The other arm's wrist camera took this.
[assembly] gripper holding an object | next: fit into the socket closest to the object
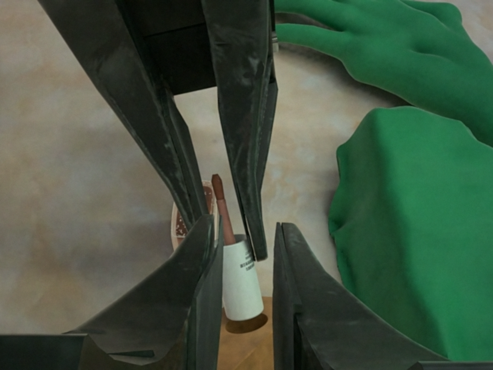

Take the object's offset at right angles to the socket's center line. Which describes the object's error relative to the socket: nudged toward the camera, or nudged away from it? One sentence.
It's nudged away from the camera.
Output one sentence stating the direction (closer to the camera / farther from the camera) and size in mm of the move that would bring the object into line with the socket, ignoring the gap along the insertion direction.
Move it 4.6 mm closer to the camera.
